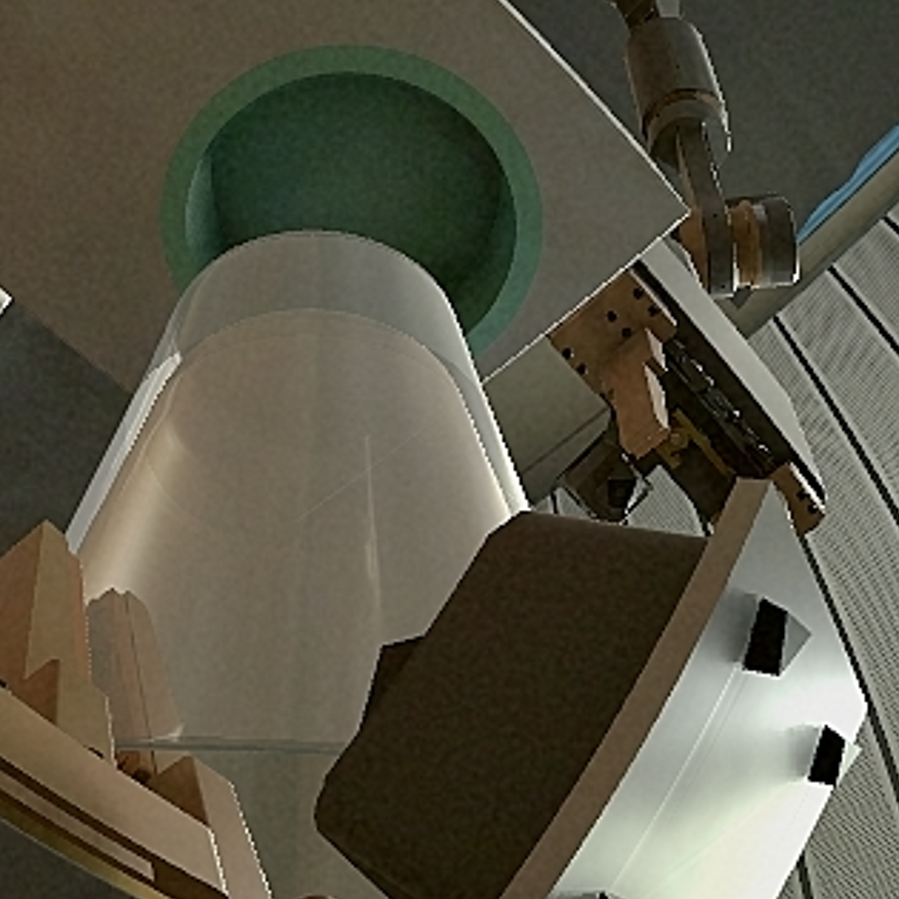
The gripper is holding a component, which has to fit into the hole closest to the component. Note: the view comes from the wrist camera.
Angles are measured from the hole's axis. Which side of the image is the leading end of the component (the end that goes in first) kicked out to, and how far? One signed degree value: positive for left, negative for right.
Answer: 5°
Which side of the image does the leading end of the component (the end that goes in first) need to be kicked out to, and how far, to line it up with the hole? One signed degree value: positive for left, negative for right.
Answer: -5°
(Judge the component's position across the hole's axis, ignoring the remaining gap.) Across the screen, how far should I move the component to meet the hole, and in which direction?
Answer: 4.3 mm to the right
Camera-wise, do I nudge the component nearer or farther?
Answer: nearer
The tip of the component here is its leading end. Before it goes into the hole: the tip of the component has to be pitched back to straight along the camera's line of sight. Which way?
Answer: Away from the lens
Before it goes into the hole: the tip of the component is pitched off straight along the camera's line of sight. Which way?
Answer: Toward the lens
